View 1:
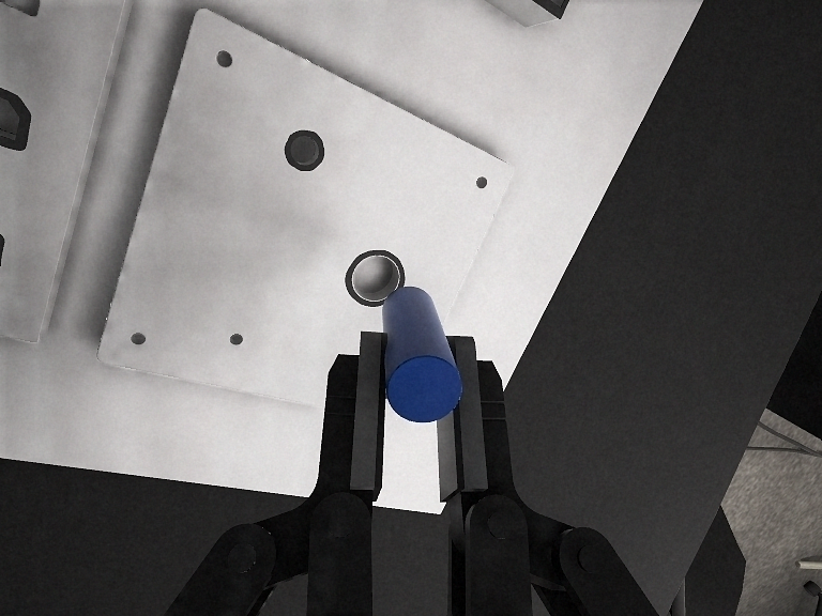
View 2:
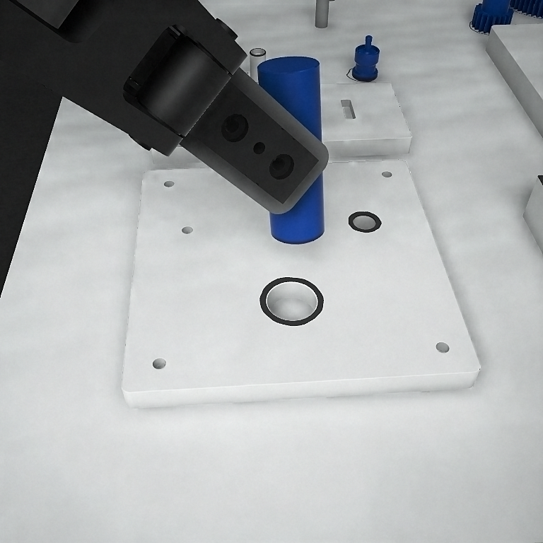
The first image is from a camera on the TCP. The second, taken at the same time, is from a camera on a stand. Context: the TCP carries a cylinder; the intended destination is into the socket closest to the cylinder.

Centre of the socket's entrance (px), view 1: (376, 278)
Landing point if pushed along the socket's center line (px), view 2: (294, 304)
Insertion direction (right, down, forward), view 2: [0.00, 0.70, 0.72]
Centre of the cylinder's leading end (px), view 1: (408, 311)
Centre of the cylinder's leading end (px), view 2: (297, 231)
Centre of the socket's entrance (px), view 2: (291, 300)
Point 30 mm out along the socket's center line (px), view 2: (294, 234)
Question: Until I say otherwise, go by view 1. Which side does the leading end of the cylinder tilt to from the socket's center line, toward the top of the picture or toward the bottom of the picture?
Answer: Down
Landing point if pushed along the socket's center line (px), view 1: (381, 278)
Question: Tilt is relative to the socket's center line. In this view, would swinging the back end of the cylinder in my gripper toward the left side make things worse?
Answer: Yes
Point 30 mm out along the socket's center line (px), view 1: (400, 308)
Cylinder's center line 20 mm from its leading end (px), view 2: (294, 169)
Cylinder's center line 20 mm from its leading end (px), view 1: (413, 336)
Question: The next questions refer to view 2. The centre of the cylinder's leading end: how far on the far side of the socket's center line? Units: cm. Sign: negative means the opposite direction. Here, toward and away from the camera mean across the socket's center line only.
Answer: -0.16
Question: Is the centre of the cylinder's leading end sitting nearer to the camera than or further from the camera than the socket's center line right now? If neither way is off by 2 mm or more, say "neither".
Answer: neither
